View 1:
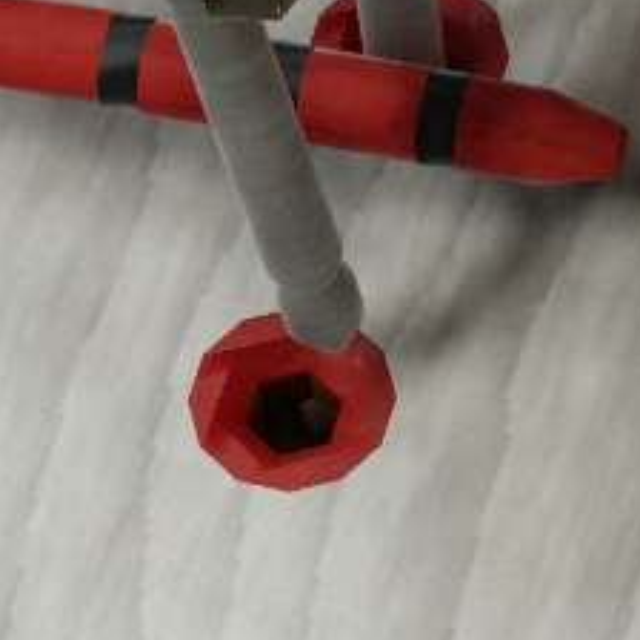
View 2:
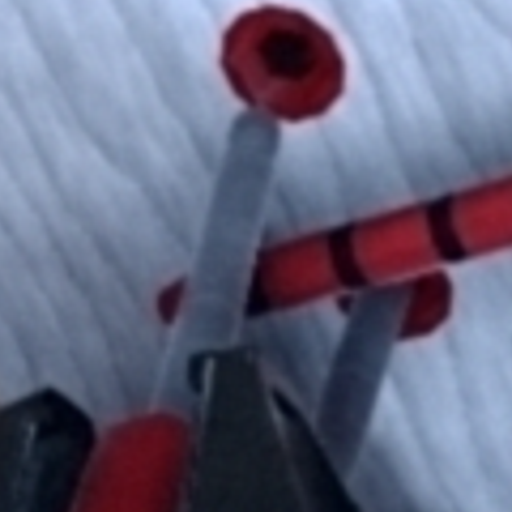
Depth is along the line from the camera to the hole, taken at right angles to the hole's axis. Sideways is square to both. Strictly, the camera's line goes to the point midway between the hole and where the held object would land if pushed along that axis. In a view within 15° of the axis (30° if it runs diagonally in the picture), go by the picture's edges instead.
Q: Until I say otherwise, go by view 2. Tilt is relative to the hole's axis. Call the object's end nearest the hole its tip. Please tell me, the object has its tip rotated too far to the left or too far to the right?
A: Too far to the left.
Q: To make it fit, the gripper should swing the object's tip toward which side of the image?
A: Right
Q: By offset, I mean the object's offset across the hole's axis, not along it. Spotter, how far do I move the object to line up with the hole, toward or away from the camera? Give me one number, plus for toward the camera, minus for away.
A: +2.7 mm
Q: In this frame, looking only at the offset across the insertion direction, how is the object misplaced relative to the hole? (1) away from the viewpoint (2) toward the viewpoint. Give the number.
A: 1
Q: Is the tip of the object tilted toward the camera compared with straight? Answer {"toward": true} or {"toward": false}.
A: {"toward": false}
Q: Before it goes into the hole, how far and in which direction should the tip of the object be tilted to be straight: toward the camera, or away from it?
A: 4.6° toward the camera
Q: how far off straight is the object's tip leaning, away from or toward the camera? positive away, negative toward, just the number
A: +4.6°
